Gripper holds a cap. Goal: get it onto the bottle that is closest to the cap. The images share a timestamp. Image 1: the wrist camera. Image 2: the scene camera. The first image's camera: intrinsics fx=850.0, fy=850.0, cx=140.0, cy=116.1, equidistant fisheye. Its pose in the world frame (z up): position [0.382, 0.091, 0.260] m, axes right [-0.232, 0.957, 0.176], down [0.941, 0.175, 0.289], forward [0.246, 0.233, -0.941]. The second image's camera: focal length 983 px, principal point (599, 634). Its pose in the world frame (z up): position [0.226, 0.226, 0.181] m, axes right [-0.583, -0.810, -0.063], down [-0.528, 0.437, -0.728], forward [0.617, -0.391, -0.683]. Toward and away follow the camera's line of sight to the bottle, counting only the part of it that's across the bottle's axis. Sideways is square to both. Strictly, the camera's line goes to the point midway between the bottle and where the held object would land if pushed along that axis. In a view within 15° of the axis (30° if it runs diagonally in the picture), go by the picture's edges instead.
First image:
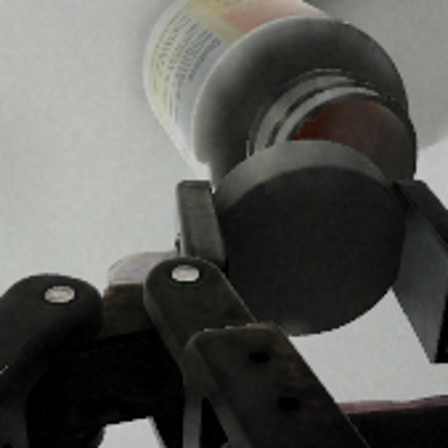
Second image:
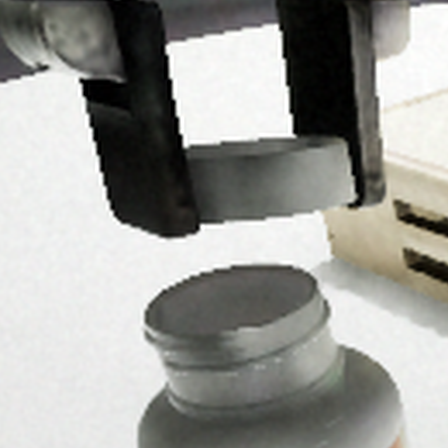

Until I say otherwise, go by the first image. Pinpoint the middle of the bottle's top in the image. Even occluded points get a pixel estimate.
(348, 169)

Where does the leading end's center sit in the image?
(299, 227)

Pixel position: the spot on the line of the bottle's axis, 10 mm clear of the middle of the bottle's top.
(367, 186)

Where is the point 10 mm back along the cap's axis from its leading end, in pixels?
(309, 254)

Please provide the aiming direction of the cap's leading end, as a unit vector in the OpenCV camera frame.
[-0.02, -0.41, 0.91]

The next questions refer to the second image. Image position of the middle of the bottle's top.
(231, 297)

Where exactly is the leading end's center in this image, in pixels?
(256, 206)

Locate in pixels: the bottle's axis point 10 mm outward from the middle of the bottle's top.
(215, 247)

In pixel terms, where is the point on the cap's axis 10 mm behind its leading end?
(244, 152)

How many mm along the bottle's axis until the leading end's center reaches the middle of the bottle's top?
12 mm

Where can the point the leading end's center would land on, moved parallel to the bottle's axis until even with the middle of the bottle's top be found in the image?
(272, 262)

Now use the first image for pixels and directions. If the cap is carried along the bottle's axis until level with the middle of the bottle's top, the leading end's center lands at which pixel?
(281, 206)

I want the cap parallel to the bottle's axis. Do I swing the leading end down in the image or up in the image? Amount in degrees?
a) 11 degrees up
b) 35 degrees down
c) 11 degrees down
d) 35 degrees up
c

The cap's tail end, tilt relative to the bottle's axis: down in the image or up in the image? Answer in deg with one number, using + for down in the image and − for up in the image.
+11

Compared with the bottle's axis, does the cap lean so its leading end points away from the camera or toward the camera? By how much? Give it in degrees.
away, 1 degree

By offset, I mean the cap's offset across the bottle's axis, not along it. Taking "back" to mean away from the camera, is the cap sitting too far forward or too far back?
too far forward

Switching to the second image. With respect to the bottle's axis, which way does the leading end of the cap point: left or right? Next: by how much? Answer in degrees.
left, 5 degrees
